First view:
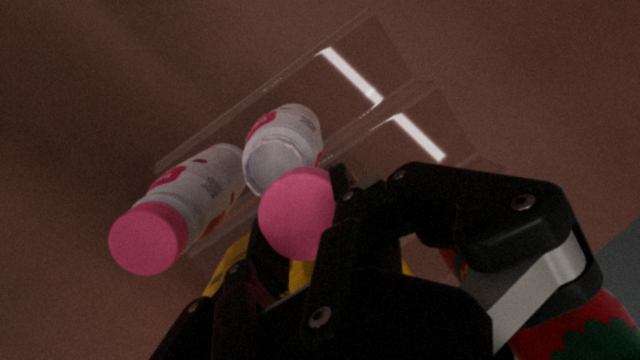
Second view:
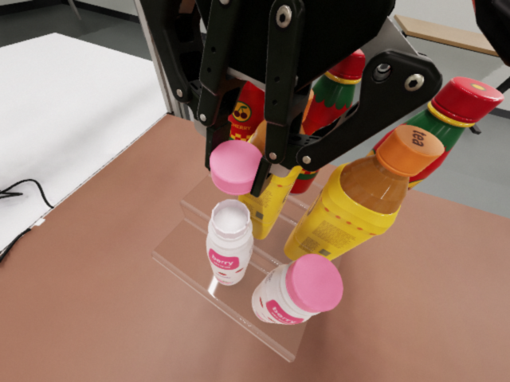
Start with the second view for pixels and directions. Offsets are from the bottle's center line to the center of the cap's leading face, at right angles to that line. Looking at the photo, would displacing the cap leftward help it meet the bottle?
Yes
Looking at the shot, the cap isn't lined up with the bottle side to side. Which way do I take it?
Left
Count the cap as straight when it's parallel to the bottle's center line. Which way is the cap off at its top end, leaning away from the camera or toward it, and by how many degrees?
Toward the camera, 7°
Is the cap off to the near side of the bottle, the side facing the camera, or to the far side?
far
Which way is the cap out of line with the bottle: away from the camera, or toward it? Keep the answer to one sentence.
It is out of line away from the camera.
